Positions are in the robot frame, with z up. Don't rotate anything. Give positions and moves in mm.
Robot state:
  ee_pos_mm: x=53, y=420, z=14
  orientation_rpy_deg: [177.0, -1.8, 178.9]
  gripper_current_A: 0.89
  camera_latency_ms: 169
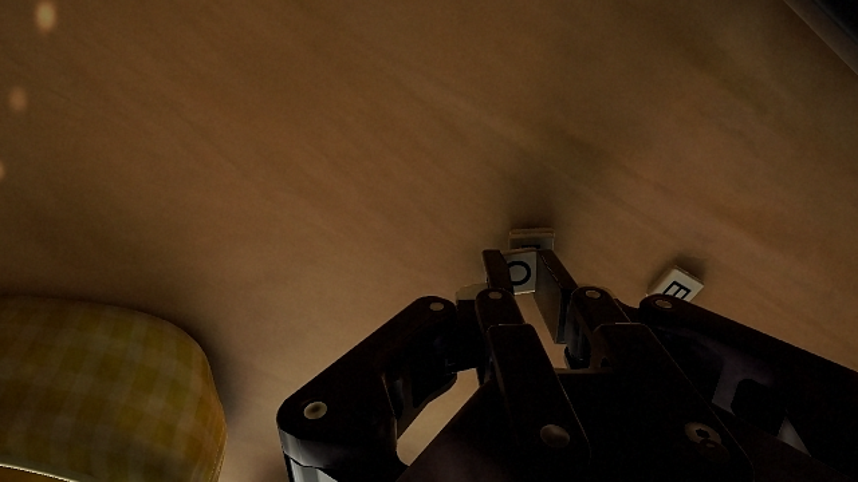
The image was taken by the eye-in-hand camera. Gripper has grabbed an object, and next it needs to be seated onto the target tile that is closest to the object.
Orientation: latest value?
[177.0, -1.8, 178.9]

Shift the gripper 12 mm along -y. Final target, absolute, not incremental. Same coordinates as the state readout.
x=53, y=408, z=14
